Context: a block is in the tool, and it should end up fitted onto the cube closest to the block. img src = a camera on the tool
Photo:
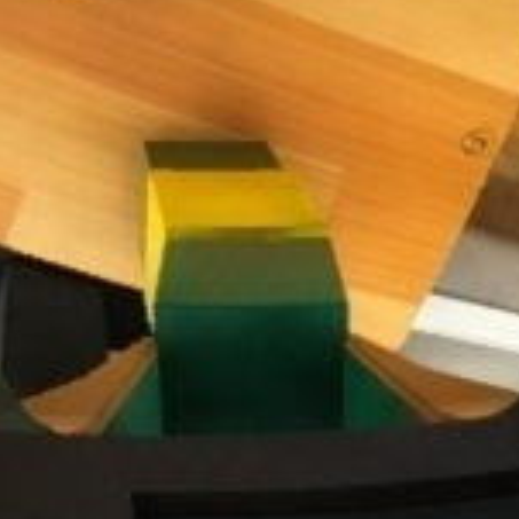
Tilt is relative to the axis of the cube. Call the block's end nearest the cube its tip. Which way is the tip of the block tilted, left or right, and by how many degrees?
Right, 7 degrees

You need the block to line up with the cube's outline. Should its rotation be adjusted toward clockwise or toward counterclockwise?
It should be adjusted toward clockwise.

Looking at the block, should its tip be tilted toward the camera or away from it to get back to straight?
toward

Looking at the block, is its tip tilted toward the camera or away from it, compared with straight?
away
